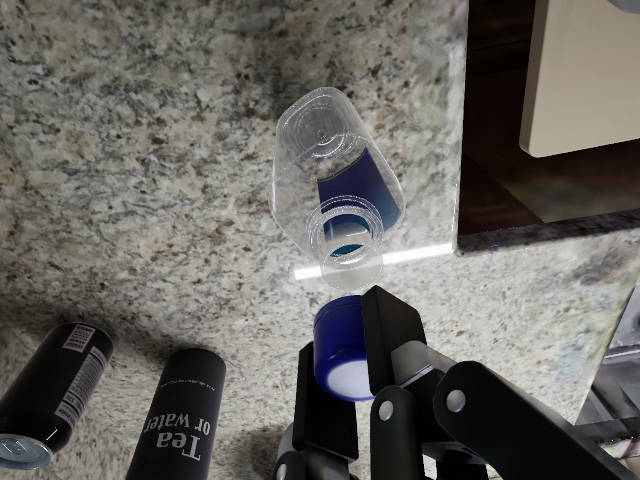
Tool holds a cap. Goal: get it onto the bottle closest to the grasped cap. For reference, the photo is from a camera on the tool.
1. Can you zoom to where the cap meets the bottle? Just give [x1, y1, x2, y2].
[220, 230, 450, 460]
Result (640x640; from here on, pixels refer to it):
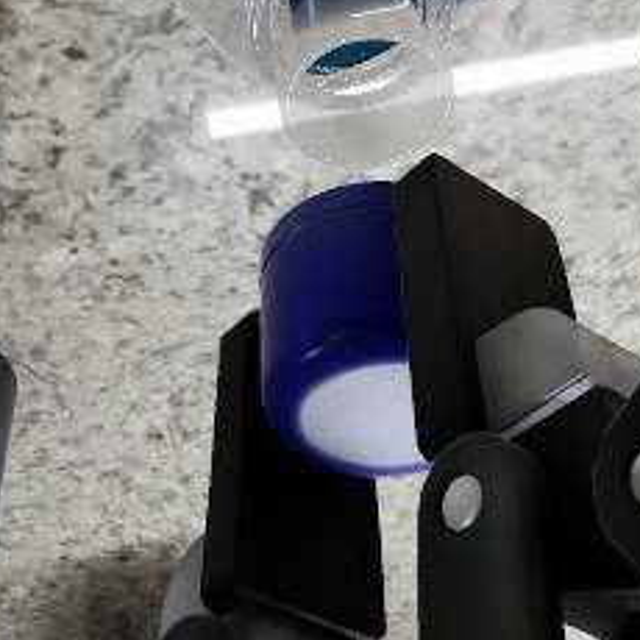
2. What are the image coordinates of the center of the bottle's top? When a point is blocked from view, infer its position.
(367, 102)
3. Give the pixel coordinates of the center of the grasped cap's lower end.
(373, 262)
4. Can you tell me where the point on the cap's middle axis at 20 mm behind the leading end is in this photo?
(388, 392)
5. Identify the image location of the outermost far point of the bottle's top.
(380, 167)
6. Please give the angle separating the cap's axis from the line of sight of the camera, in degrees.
49°
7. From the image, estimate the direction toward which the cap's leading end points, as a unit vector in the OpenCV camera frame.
[-0.01, -0.58, 0.82]
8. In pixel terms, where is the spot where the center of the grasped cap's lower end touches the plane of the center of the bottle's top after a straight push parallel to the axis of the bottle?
(356, 173)
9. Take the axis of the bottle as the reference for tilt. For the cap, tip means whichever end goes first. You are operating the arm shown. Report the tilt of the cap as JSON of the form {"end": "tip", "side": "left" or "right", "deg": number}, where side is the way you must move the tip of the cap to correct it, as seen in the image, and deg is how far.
{"end": "tip", "side": "left", "deg": 4}
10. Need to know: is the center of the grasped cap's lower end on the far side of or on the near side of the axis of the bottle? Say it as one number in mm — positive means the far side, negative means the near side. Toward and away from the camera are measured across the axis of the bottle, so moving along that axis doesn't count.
13.0
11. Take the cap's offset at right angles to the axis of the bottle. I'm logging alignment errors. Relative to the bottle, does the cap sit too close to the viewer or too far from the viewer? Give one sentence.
It sits too far from the viewer.
